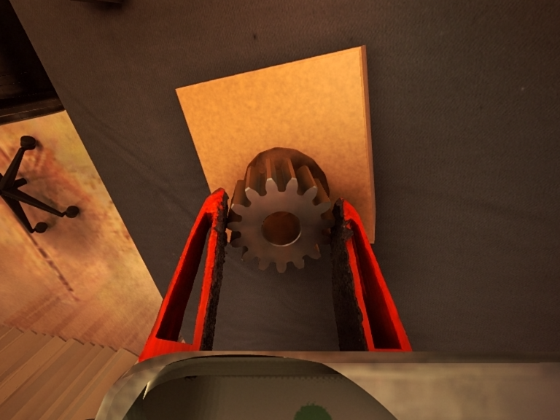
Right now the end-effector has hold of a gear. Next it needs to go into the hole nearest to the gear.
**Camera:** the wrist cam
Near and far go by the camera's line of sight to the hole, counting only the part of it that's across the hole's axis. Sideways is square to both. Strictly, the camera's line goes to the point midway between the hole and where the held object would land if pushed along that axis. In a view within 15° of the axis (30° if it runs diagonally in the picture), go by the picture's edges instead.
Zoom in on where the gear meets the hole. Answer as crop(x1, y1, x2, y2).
crop(220, 130, 380, 290)
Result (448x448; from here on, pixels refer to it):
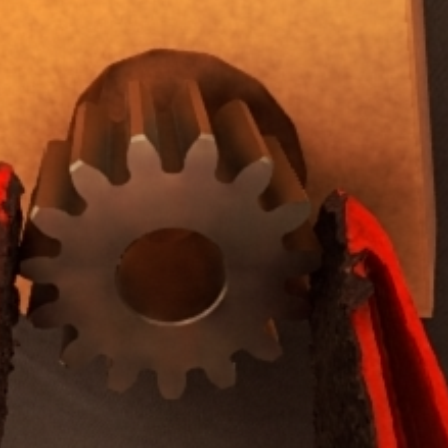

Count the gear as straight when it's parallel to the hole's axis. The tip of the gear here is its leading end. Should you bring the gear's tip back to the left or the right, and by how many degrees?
The right, 16°

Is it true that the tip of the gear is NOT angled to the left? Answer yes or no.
no

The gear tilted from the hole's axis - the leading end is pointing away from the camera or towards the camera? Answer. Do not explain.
away

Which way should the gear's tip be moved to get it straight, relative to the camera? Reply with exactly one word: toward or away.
toward

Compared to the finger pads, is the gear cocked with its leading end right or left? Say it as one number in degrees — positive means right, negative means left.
0
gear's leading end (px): (162, 201)
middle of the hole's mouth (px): (181, 169)
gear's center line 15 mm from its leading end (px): (167, 243)
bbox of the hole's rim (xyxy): [66, 48, 306, 272]
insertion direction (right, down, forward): [0.30, -0.49, 0.82]
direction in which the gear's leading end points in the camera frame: [-0.06, -0.44, 0.89]
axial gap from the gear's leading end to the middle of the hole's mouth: 12.2 mm
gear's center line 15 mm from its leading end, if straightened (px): (132, 247)
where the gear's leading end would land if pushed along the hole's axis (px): (183, 169)
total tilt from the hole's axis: 21°
